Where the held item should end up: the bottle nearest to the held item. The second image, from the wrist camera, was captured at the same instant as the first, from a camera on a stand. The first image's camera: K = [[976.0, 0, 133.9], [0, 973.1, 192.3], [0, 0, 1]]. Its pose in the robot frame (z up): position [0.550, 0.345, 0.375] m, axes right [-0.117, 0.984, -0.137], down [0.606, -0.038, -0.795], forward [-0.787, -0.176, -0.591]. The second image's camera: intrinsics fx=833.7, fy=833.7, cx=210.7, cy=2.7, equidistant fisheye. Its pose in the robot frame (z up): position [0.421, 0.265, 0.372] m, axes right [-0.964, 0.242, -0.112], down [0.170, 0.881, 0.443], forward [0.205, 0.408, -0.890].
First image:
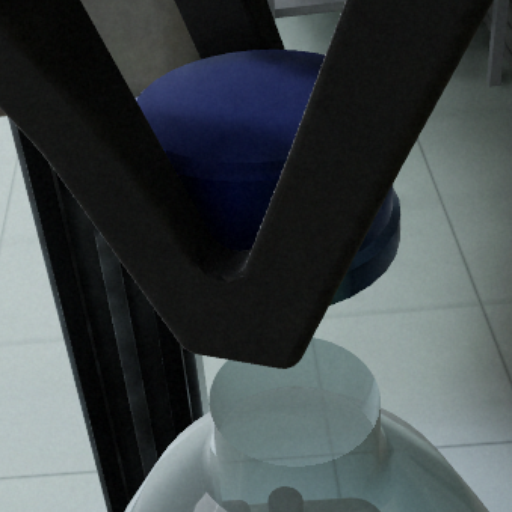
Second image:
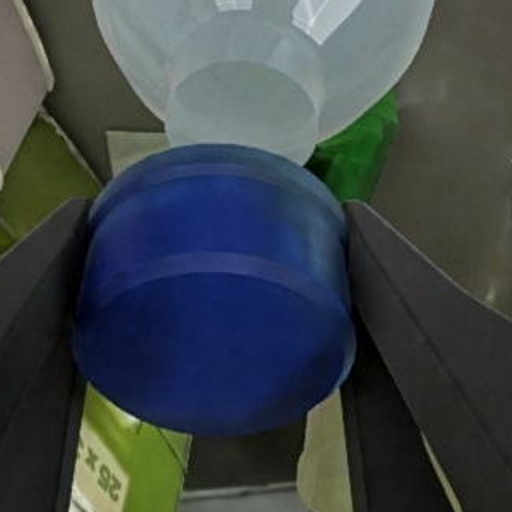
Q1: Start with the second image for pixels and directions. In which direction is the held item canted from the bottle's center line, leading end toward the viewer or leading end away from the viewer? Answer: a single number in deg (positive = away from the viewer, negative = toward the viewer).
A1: 1
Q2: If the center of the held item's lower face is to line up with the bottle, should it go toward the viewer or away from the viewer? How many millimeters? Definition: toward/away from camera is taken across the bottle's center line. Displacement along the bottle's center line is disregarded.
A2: away, 2.5 mm
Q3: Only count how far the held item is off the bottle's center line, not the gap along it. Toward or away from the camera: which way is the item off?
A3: Toward the camera
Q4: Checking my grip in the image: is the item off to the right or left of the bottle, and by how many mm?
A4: Left, 0.8 mm
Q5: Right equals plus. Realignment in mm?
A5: 0.8 mm
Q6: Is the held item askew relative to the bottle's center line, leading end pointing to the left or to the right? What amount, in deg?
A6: left, 5°
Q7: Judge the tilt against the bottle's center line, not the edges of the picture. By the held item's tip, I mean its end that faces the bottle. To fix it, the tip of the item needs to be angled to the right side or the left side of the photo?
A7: It needs to be angled to the right side.
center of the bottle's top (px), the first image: [293, 396]
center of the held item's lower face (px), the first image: [263, 233]
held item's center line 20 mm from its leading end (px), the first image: [255, 100]
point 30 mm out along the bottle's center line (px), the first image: [284, 248]
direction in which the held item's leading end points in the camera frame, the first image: [0.12, 0.84, 0.52]
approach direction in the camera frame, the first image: [0.14, 0.79, 0.59]
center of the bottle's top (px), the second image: [241, 127]
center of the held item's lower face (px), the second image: [216, 249]
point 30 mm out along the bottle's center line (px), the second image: [223, 250]
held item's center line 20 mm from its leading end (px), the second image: [213, 363]
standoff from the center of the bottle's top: 32.8 mm
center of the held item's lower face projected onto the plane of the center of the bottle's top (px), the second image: [237, 114]
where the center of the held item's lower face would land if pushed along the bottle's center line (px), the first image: [276, 396]
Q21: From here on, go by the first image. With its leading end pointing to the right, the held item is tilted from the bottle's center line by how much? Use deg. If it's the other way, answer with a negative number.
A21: -1
